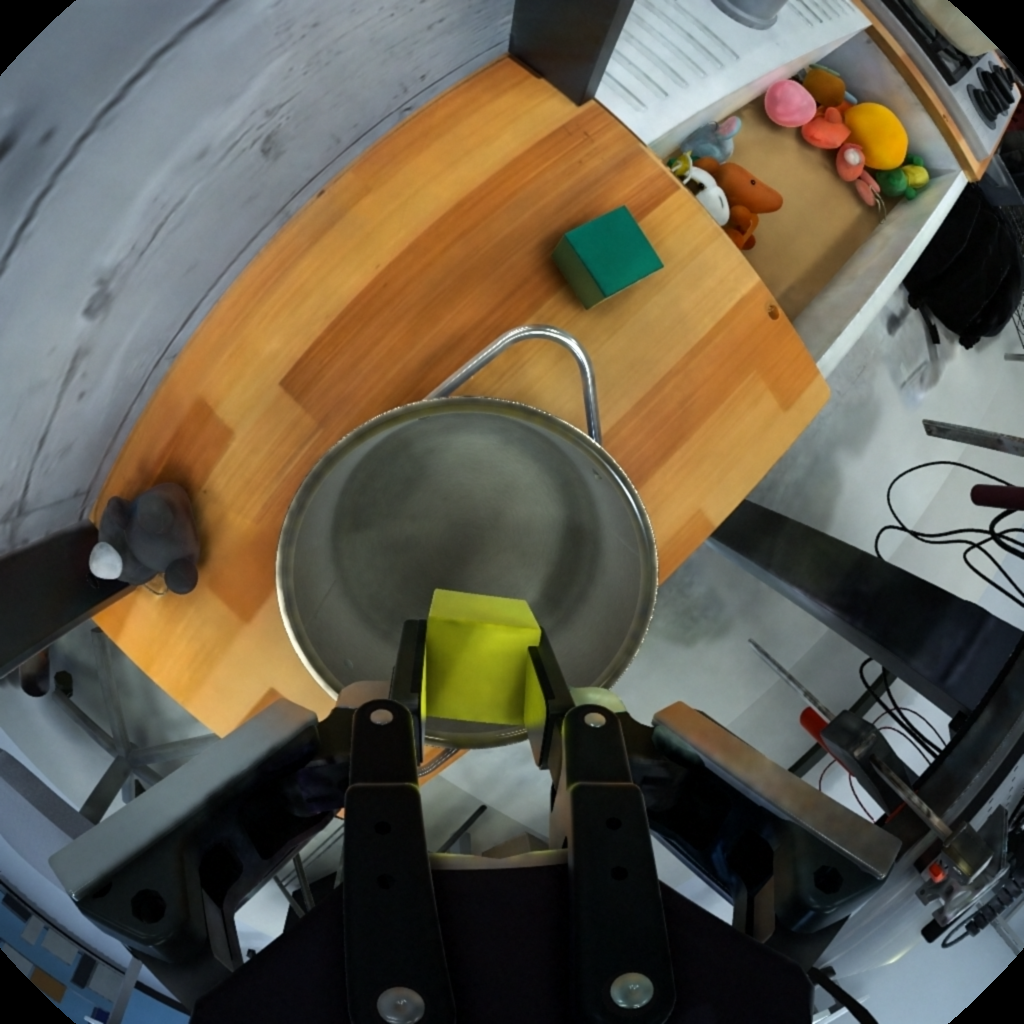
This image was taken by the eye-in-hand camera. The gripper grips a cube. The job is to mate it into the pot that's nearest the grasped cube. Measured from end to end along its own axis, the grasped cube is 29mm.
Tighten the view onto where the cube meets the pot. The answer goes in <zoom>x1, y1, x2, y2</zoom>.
<zoom>130, 370, 720, 960</zoom>
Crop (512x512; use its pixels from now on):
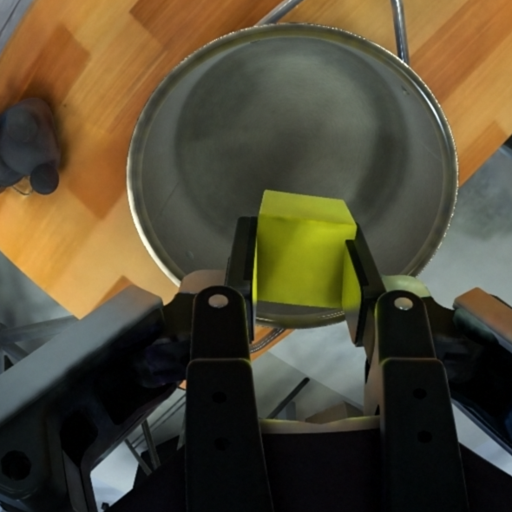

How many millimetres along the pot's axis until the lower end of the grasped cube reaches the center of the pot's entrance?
5.4 mm

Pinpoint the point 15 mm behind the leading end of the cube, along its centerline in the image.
[300, 247]

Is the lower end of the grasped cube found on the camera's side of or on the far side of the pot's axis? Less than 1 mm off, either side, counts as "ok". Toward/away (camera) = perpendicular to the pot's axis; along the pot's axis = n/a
far side

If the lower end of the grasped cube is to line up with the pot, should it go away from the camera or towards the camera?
towards

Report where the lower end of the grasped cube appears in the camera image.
[299, 231]

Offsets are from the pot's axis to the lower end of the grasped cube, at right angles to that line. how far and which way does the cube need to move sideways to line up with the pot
1.6 mm left

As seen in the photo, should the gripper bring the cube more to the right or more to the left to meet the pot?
It should bring it more to the left.

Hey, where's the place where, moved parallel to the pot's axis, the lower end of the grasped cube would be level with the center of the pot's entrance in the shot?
[298, 224]

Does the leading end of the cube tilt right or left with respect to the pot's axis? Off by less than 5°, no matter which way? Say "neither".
neither

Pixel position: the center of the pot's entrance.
[293, 202]

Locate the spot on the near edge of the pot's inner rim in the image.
[287, 29]

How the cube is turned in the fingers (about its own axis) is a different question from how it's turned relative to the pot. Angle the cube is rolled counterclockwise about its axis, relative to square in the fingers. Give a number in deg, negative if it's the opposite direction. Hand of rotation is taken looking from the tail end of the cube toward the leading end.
-6

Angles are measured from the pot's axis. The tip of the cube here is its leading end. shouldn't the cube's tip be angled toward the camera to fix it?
yes

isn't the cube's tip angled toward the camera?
no

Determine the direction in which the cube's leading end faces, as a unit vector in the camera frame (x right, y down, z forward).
[-0.11, -0.08, 0.99]

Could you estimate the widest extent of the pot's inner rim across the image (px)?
321

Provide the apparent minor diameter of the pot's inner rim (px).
294
